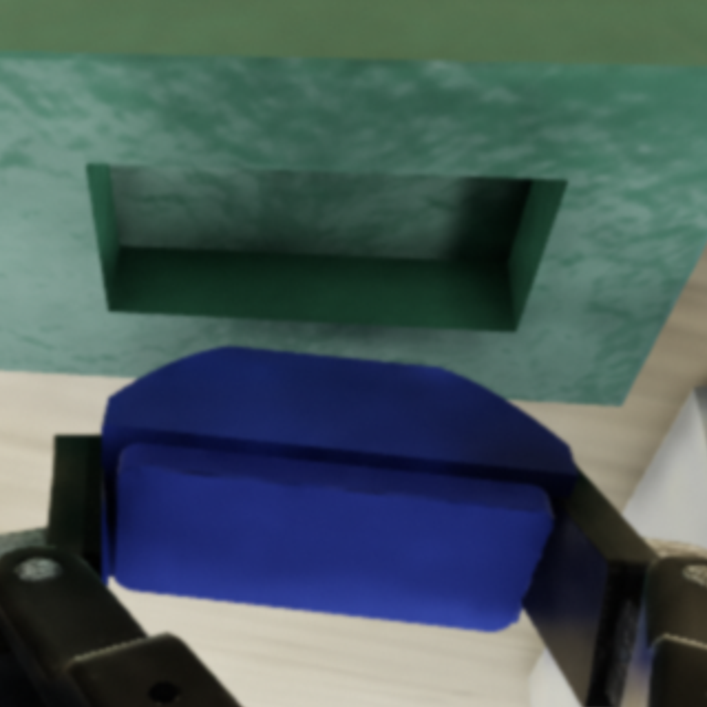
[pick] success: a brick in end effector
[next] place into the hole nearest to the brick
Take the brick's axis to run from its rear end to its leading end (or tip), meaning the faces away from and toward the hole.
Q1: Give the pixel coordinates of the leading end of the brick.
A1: (318, 434)
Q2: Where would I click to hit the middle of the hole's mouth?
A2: (313, 252)
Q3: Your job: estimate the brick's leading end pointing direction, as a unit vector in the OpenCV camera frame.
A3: [0.10, -0.62, 0.78]
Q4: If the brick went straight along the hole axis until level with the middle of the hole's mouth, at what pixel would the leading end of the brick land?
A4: (320, 358)
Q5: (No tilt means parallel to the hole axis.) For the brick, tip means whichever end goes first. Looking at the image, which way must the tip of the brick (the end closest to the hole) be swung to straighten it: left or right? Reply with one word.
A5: right
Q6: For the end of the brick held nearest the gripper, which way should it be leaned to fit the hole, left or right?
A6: left
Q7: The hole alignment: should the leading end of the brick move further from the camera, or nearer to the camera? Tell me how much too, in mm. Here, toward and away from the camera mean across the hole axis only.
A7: Nearer, 26.2 mm
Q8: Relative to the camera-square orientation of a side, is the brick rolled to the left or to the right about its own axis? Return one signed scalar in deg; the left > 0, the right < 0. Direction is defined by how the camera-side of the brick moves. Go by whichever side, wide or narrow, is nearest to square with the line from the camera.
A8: -9.2
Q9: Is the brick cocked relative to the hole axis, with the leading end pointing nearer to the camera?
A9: No
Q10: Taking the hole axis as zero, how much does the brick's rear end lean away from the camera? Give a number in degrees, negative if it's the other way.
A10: -14.4
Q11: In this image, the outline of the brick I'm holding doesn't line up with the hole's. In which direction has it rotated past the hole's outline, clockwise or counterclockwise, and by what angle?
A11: Clockwise, 4.6°.
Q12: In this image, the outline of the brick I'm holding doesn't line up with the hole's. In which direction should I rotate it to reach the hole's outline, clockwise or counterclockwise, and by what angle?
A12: Counterclockwise, 4.6°.
